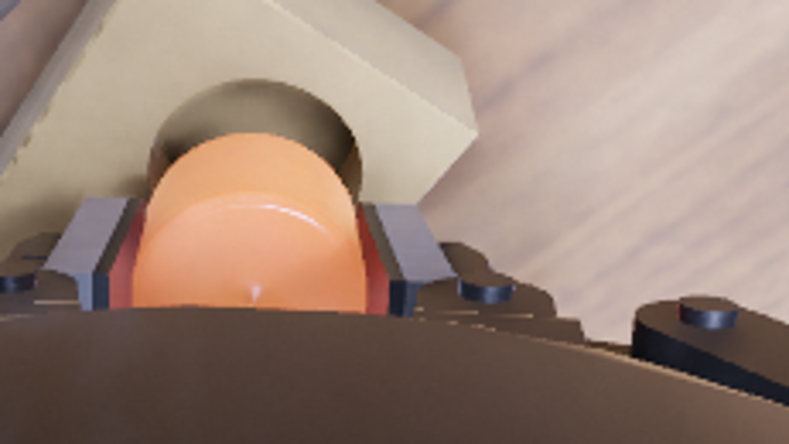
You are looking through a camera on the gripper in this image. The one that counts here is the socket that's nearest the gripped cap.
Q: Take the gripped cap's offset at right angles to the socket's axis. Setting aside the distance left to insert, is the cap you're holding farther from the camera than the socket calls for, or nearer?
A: Farther

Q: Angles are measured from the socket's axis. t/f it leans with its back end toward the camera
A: true
